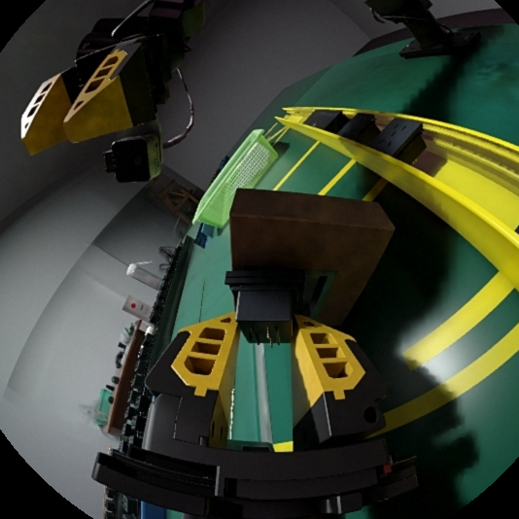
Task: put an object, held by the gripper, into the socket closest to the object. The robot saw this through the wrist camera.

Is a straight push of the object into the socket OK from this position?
No. Tilt the object's tail end 7° to the near side, pivoting on its leading end. Twist it 10° clockwise, as seen from its tail end. Move the object 0.0110 m right and 0.0128 m to the far side. Then guide it straight in.

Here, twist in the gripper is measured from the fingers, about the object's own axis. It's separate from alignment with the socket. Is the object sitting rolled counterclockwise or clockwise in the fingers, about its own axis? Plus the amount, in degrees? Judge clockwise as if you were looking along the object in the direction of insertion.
10° counterclockwise

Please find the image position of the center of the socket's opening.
[285, 297]

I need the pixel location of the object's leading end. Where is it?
[268, 291]

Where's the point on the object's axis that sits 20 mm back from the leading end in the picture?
[267, 320]

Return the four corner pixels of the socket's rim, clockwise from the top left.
[252, 272], [327, 276], [311, 316], [251, 314]

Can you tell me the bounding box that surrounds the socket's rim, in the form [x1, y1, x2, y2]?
[251, 272, 327, 316]

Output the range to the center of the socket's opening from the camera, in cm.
15.3 cm

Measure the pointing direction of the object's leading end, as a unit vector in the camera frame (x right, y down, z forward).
[0.03, -0.73, 0.68]

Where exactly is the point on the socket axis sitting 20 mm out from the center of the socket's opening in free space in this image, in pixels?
[286, 323]

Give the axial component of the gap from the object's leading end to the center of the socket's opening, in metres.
0.0039

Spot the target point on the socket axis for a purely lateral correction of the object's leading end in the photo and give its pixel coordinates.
[286, 302]

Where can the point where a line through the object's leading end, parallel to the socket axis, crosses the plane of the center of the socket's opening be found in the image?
[268, 286]
